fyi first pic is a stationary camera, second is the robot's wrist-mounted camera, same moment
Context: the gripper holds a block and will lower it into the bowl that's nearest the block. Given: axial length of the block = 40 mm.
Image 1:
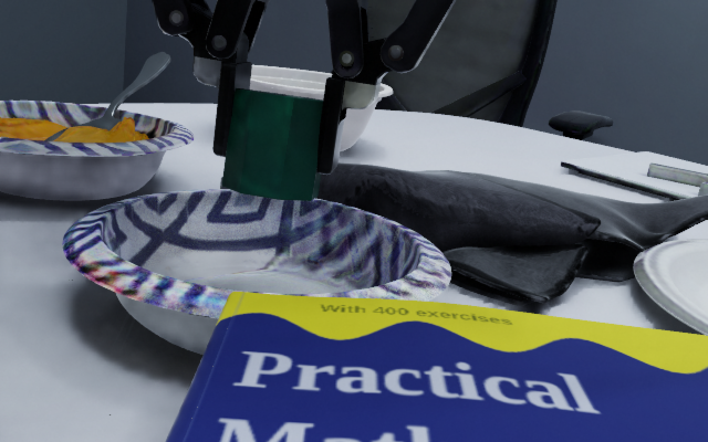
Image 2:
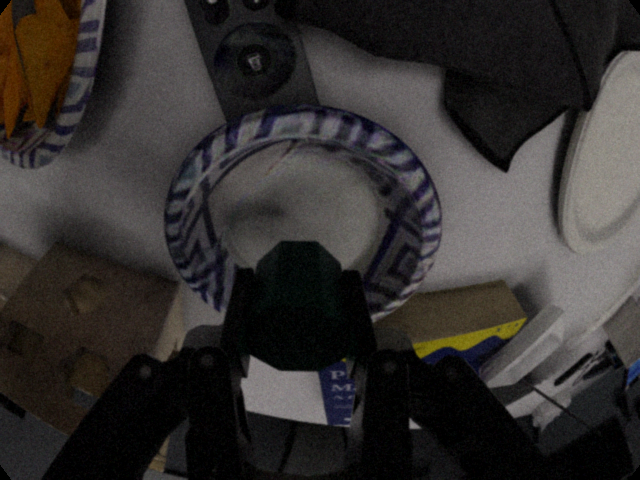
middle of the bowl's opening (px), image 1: (265, 234)
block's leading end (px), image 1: (270, 191)
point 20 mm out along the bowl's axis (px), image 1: (270, 186)
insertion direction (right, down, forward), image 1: [-0.13, 0.95, 0.28]
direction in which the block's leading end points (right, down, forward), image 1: [-0.15, 0.98, 0.16]
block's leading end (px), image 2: (298, 275)
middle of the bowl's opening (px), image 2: (301, 261)
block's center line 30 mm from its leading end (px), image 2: (297, 324)
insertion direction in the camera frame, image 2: [-0.04, -0.60, 0.80]
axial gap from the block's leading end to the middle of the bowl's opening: 16.3 mm
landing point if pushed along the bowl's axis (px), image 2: (299, 252)
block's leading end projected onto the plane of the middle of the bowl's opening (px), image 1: (266, 229)
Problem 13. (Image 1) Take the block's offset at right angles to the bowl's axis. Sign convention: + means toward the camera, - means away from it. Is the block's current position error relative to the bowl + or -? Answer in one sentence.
The error is -.
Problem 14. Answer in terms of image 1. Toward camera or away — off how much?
6.0 mm away from the camera.
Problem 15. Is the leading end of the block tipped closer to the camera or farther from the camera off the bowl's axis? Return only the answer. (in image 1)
closer
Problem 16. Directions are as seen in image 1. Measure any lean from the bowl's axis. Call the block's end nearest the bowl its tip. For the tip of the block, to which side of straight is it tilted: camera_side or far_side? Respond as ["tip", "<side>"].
["tip", "camera_side"]
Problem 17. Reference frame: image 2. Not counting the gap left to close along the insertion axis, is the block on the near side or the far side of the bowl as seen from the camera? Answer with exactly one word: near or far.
near
